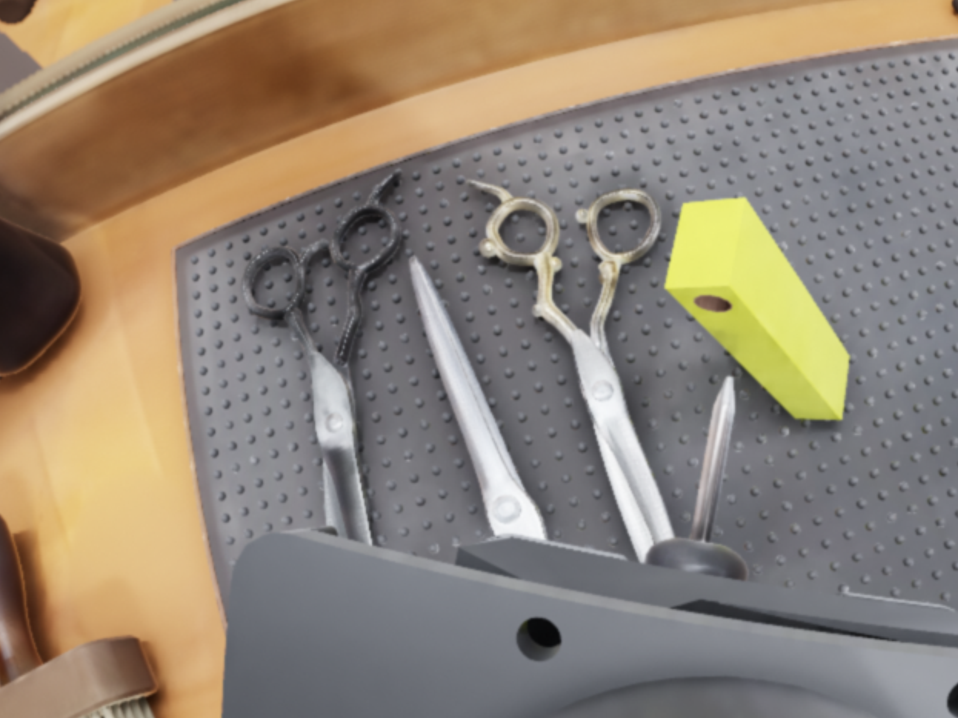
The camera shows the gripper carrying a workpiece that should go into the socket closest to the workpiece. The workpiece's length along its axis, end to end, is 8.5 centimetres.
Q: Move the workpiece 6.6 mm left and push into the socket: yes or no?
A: No. Swing the workpiece's back end 7° closer to the camera, pivoting on its leading end. Then make that move, and push it straight in.

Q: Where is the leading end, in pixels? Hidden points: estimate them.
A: (729, 376)

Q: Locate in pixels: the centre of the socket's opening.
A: (713, 303)

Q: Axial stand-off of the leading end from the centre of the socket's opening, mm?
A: 16.8 mm

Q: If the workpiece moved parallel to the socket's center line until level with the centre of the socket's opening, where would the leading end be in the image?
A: (741, 309)

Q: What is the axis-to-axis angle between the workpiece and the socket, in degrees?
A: 7°
